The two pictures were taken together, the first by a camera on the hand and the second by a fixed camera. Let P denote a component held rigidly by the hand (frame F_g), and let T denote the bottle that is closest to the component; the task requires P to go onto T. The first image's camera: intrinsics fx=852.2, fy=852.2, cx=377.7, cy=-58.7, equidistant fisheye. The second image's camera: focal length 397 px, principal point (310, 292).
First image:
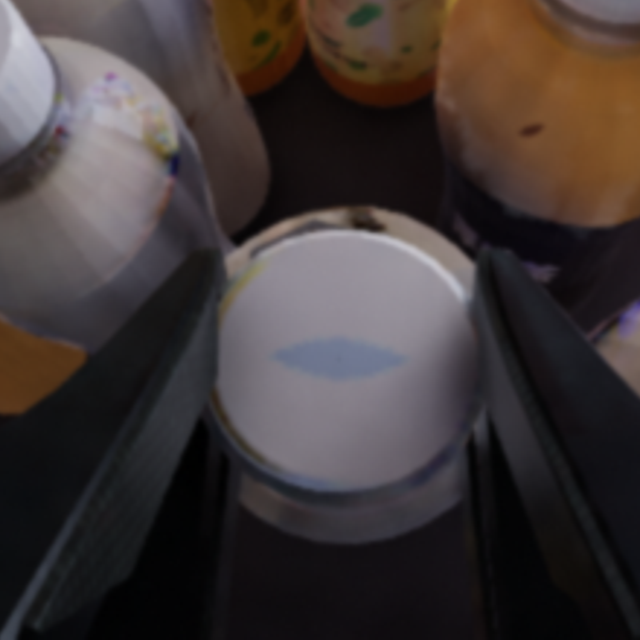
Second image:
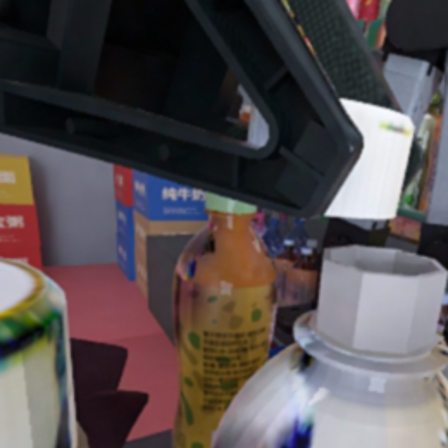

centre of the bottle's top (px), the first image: (323, 304)
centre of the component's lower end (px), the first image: (348, 394)
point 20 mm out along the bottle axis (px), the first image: (313, 261)
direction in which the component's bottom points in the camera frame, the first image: [0.02, 0.67, 0.74]
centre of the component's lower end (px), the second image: (318, 205)
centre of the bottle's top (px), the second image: (382, 259)
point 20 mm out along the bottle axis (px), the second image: (399, 154)
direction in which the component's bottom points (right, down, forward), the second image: [-0.16, 0.93, 0.34]
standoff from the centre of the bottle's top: 8.8 mm
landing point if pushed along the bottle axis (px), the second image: (314, 248)
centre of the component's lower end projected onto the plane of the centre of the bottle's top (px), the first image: (350, 404)

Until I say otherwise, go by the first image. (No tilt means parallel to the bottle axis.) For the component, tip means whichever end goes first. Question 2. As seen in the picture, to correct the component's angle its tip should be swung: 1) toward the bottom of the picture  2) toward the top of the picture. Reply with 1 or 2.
2

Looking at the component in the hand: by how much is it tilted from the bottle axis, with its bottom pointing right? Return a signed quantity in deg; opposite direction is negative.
+1

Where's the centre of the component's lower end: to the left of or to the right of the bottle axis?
right

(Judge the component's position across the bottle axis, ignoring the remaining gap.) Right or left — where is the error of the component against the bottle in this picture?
Right

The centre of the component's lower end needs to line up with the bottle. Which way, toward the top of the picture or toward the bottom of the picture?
up

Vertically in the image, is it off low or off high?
Low
